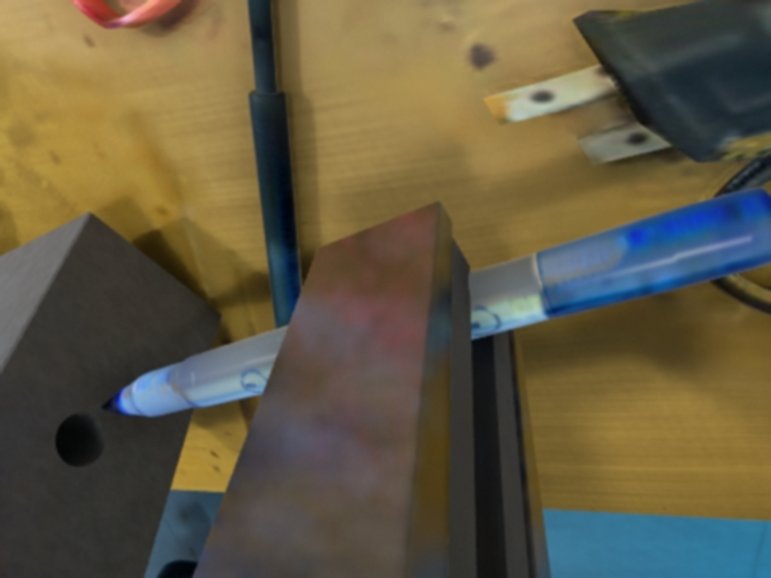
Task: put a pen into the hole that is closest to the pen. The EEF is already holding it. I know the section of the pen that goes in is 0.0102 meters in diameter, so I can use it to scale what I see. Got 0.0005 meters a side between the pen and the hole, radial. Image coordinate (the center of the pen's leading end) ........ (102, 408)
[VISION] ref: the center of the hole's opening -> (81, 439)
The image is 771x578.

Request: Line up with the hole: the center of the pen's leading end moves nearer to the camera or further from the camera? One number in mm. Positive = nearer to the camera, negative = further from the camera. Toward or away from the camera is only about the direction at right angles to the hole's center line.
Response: +3.1
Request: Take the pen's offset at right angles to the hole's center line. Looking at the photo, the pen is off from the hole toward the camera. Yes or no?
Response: No
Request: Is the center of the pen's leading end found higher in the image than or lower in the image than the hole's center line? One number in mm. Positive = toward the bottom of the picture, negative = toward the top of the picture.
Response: -5.3
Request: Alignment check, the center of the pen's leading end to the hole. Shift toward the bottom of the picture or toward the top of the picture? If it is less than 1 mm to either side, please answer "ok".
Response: down
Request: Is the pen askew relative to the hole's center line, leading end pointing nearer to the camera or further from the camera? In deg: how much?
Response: 1 deg further
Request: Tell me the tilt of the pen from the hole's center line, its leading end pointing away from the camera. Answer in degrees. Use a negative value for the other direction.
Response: +1
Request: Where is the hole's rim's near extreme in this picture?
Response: (55, 446)
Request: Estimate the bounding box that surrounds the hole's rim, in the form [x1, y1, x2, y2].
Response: [55, 412, 105, 466]
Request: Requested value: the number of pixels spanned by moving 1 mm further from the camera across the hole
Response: 4.6
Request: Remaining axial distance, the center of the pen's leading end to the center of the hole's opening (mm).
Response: 3.9 mm
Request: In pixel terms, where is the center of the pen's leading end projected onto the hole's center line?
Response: (93, 436)
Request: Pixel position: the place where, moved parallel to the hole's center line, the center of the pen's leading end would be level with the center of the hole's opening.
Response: (90, 411)
